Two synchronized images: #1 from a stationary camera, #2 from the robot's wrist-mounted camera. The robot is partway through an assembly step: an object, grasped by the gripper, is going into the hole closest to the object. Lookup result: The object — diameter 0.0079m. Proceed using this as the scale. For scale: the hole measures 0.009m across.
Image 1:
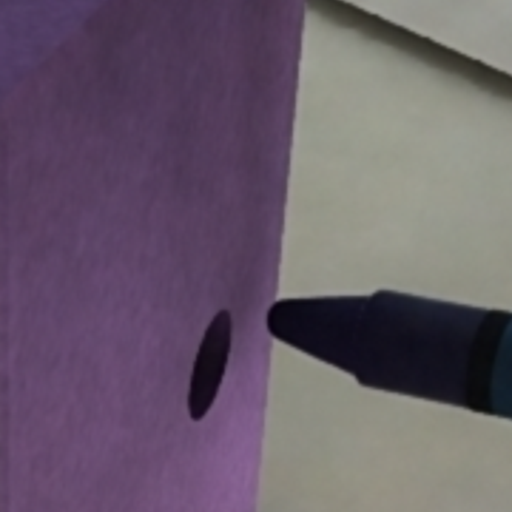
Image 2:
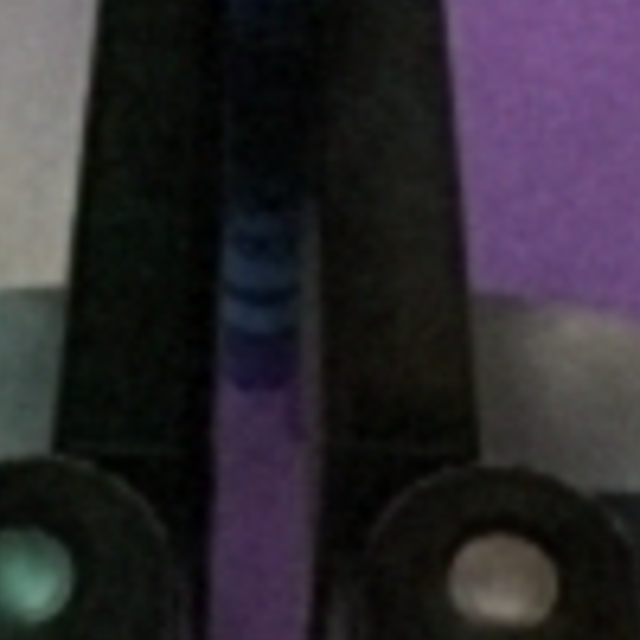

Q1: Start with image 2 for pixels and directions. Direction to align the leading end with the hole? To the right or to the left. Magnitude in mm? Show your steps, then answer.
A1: Leading end at (255, 397), hole at (330, 407)
Gap along the axis ≈ 2.6 mm
Pushed straight in, it lands at (257, 414)
Its miss has a component of 72.8 px to the left
Scale that way ≈ 11.78 px/mm
Offset = 72.8 / 11.78 = 6.2 mm
So: right, 6.2 mm

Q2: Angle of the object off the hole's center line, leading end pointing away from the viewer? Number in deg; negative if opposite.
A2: 10

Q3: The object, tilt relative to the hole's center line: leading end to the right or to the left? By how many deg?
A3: left, 4 degrees
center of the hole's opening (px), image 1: (210, 365)
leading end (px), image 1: (269, 316)
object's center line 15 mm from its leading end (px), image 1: (443, 352)
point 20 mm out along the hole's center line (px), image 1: (452, 433)
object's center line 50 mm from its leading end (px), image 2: (271, 50)
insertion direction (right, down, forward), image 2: [0.08, 0.65, 0.76]
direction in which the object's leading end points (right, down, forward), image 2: [0.01, 0.51, 0.86]
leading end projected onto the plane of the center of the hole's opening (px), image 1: (239, 308)
